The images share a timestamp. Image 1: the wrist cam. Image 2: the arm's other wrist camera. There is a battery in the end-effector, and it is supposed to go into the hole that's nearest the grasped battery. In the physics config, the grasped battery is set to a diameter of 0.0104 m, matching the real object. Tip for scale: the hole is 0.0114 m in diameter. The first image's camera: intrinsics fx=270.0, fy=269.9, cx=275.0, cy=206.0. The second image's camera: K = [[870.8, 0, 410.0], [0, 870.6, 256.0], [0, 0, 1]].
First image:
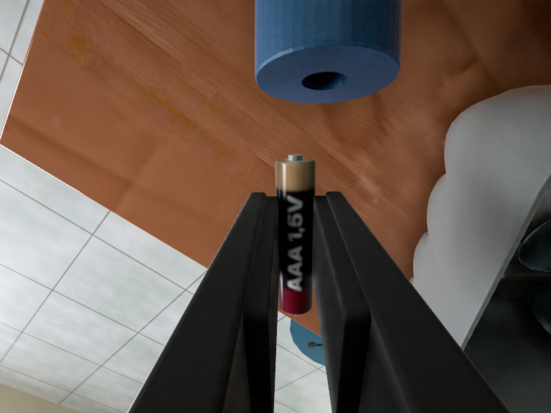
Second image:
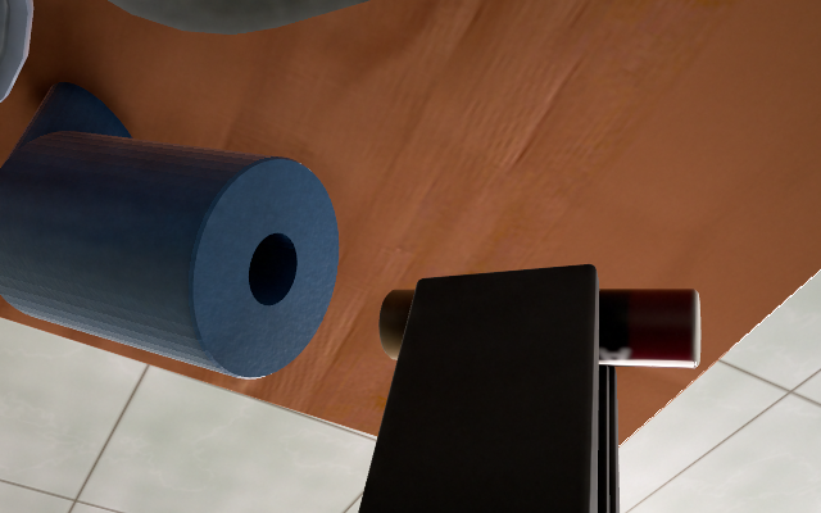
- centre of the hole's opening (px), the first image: (324, 81)
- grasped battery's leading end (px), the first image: (295, 154)
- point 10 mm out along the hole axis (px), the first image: (323, 122)
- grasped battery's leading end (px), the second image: (383, 324)
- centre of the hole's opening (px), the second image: (273, 269)
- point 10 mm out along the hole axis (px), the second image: (325, 280)
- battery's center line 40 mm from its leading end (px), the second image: (662, 328)
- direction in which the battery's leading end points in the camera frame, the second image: [-0.93, 0.02, 0.37]
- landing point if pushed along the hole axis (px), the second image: (288, 302)
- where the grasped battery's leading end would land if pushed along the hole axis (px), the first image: (296, 81)

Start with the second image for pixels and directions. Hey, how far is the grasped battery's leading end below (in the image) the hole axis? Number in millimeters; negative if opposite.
4.5

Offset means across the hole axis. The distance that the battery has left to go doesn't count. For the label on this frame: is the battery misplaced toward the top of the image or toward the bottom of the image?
Bottom

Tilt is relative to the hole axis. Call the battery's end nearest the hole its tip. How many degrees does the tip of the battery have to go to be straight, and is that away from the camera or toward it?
7°, away from the camera

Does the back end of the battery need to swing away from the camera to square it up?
No

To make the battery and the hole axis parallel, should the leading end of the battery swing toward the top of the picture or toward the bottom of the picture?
up

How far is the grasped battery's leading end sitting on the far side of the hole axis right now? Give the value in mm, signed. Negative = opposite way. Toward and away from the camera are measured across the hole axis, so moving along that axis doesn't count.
5.4

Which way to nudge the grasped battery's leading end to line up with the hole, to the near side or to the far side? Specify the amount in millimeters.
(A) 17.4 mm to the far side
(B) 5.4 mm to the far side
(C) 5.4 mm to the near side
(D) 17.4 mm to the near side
C
